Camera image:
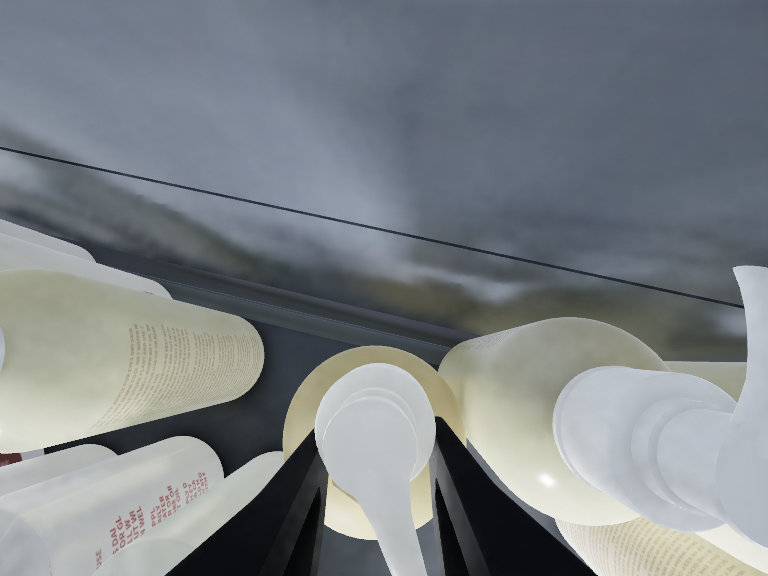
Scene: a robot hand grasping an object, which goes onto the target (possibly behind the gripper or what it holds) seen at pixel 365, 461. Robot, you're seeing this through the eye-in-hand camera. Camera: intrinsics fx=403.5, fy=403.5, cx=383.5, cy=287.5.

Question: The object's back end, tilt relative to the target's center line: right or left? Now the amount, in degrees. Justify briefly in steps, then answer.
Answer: Leading end at (378, 415)
30 mm back along its center line: (372, 437)
If it were straight, that would be at (370, 435)
The difference has a component of 2.3 px right
At about 4.73 px/mm, that's 2.3 / 4.73 = 0.5 mm
Its back end leans asin(0.5 / 30) = 1° that way, so its leading end points left
Answer: 1° right
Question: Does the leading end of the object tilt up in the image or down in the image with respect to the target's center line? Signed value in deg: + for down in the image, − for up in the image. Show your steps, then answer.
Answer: Leading end at (378, 415)
30 mm back along its center line: (372, 437)
If it were straight, that would be at (370, 435)
The difference has a component of 2.1 px down in the image
At about 4.98 px/mm, that's 2.1 / 4.98 = 0.4 mm
Its back end leans asin(0.4 / 30) = 1° that way, so its leading end points up in the image
Answer: -1
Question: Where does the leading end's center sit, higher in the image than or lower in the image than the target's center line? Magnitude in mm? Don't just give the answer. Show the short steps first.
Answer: Leading end at (378, 415), target at (365, 461)
Gap along the axis ≈ 10.4 mm
Pushed straight on, it lands at (380, 410)
Its miss has a component of 50.6 px up in the image
Scale that way ≈ 3.42 px/mm
Offset = 50.6 / 3.42 = 14.8 mm
Answer: 14.8 mm higher
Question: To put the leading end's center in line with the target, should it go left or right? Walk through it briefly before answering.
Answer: Leading end at (378, 415), target at (365, 461)
Gap along the axis ≈ 10.4 mm
Pushed straight on, it lands at (380, 410)
Its miss has a component of 14.6 px right
Scale that way ≈ 3.26 px/mm
Offset = 14.6 / 3.26 = 4.5 mm
Answer: Left
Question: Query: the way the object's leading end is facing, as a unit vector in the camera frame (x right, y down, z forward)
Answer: [0.03, 0.16, 0.99]
